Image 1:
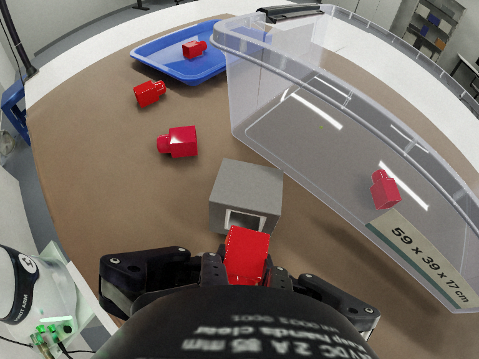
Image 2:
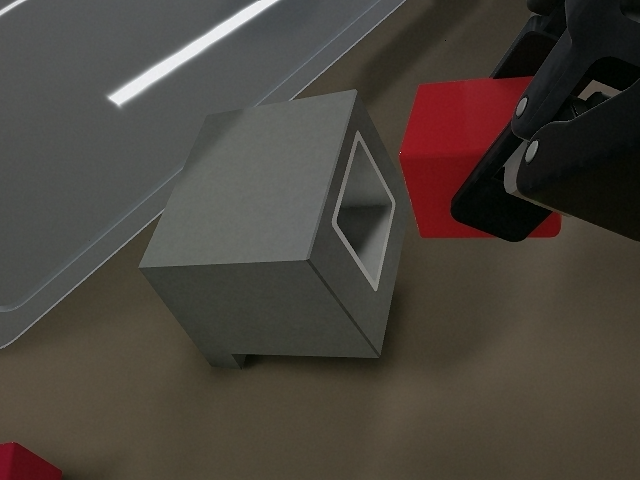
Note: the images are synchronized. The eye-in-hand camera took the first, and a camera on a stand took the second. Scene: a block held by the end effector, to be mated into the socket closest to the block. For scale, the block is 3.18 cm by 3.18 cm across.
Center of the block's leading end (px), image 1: (246, 236)
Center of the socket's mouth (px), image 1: (244, 223)
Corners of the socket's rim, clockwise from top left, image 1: (228, 210), (264, 217), (257, 234), (226, 228)
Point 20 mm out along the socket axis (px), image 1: (240, 241)
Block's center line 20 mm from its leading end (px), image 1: (242, 258)
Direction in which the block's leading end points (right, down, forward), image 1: [0.19, -0.77, 0.61]
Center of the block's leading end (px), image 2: (419, 161)
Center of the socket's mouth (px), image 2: (367, 212)
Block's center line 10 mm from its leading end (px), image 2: (454, 159)
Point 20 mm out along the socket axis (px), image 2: (427, 207)
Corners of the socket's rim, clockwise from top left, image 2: (358, 138), (392, 203), (375, 283), (335, 222)
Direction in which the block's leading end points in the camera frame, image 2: [-0.92, 0.00, 0.39]
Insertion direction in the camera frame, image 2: [-0.89, 0.05, 0.46]
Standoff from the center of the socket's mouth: 21.9 mm
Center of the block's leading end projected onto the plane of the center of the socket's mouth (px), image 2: (350, 169)
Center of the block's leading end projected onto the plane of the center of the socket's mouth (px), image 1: (250, 215)

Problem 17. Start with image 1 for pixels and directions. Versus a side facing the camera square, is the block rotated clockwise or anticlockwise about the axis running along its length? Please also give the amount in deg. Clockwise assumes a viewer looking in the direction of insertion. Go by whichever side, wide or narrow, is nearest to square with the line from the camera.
9.3 degrees clockwise

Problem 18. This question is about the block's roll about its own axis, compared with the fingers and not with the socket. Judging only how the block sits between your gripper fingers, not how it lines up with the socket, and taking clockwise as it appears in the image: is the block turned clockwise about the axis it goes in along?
Yes

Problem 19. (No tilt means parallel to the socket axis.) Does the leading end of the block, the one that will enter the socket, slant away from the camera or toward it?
toward

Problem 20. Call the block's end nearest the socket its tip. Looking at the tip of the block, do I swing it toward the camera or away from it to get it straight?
Away

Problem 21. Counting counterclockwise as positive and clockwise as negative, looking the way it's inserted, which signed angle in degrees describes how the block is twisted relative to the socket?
-6.5°

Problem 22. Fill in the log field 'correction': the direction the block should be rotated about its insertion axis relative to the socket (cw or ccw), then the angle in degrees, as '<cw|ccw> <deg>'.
ccw 6.5

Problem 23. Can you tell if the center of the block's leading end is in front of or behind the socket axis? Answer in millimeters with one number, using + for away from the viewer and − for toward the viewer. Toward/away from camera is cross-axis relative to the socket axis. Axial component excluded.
-16.0

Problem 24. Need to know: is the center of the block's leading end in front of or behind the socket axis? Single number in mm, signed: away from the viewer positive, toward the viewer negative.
-16.0

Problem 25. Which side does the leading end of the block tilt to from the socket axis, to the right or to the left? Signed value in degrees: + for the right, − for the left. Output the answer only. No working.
0.2

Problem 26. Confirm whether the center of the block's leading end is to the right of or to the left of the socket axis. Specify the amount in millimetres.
4.4 mm right

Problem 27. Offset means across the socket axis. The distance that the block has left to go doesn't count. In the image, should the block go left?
Yes
